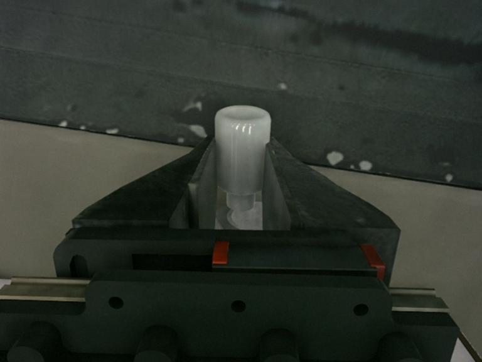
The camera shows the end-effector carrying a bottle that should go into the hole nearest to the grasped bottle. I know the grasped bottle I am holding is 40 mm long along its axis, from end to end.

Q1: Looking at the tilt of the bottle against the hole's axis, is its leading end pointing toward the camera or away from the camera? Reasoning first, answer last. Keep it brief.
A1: Leading end at x=240, y=203
30 mm back along its center line: x=242, y=137
If it were straight, that would be at x=242, y=135
The difference has a component of 2.4 px toward the camera
At about 0.77 px/mm, that's 2.4 / 0.77 = 3.1 mm
Its tail end leans asin(3.1 / 30) = 6° that way, so its leading end points away from the camera
Answer: away
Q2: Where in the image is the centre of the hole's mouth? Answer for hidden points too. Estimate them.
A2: x=259, y=216
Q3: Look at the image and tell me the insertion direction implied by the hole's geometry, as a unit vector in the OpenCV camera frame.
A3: [-0.02, 0.91, 0.41]
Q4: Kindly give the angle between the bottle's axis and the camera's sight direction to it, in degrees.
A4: 57 deg
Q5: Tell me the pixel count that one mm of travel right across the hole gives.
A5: 2.3
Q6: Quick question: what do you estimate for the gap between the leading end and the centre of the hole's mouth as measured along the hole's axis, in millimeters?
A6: 7.0 mm
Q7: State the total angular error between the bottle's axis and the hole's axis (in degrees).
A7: 6 deg
